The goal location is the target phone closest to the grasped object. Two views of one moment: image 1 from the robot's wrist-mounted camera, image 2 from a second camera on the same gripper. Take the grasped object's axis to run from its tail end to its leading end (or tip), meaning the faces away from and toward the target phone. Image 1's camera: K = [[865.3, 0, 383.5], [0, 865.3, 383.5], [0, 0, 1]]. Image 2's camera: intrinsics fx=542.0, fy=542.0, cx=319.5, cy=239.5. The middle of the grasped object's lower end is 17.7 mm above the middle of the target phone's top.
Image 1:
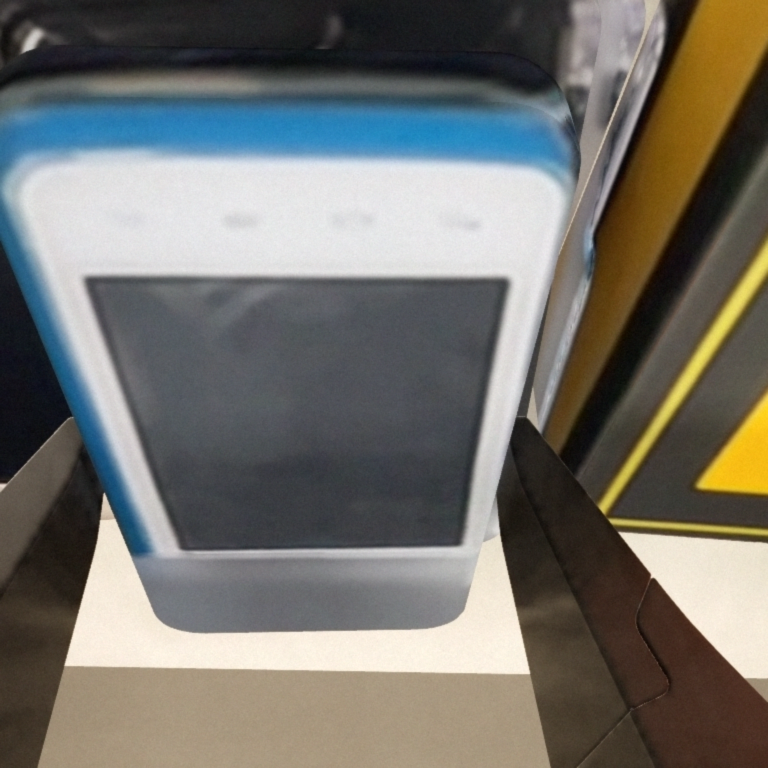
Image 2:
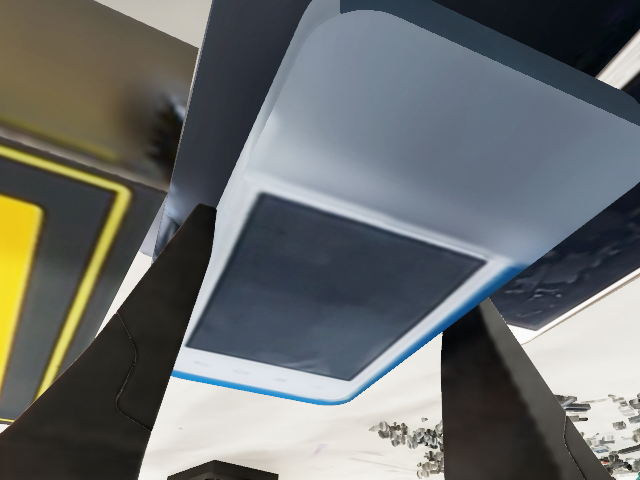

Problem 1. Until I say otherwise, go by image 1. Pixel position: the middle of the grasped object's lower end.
(302, 411)
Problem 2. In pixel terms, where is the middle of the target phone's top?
(326, 362)
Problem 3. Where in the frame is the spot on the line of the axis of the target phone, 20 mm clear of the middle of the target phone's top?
(320, 456)
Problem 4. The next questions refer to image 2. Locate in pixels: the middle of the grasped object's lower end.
(338, 257)
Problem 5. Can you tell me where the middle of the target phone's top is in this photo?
(342, 173)
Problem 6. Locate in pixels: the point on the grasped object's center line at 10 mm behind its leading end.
(338, 293)
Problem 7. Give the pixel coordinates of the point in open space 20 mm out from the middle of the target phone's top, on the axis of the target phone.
(345, 239)
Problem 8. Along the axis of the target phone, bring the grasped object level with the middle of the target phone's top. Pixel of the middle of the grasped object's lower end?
(336, 200)
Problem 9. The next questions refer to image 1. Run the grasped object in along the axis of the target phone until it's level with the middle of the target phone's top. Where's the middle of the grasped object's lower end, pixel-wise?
(309, 327)
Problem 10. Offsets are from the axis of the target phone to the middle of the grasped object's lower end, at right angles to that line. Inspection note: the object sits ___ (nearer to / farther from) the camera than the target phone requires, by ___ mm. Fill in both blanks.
Nearer to, 9.1 mm
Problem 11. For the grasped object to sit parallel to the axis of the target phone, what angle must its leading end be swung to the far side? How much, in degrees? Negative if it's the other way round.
0
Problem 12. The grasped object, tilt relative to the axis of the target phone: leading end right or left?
Left
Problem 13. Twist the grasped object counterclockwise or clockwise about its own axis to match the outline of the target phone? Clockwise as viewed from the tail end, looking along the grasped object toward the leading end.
Counterclockwise
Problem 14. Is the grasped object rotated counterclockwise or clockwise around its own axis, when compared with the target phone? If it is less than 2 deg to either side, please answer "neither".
Clockwise
